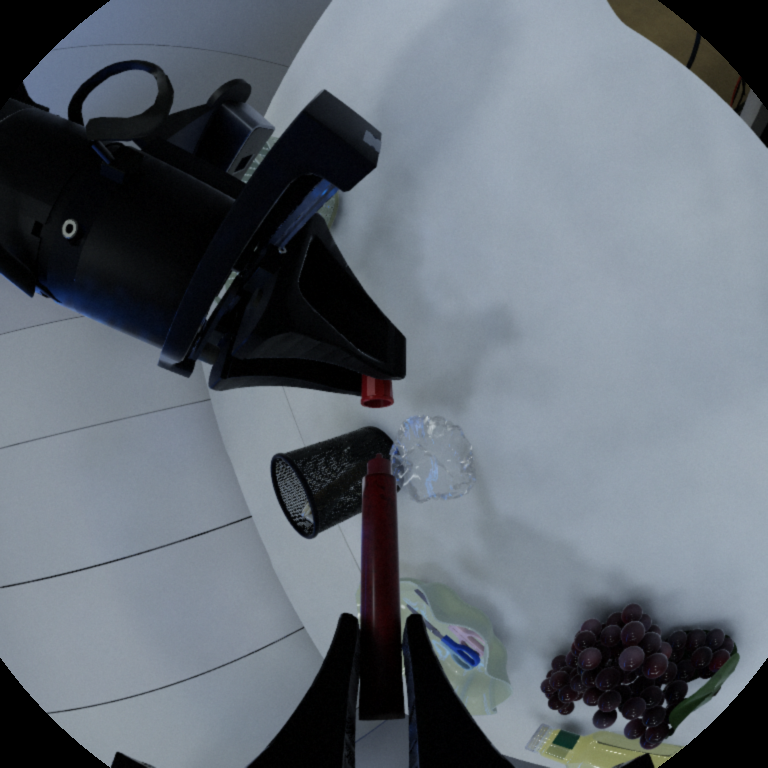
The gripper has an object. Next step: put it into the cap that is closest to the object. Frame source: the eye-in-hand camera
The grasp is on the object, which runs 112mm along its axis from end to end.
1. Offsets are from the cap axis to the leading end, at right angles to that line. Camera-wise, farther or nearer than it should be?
Farther

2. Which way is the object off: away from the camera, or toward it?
away

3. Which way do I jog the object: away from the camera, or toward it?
toward

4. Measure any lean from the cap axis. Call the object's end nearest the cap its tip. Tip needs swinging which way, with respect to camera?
Toward the camera.
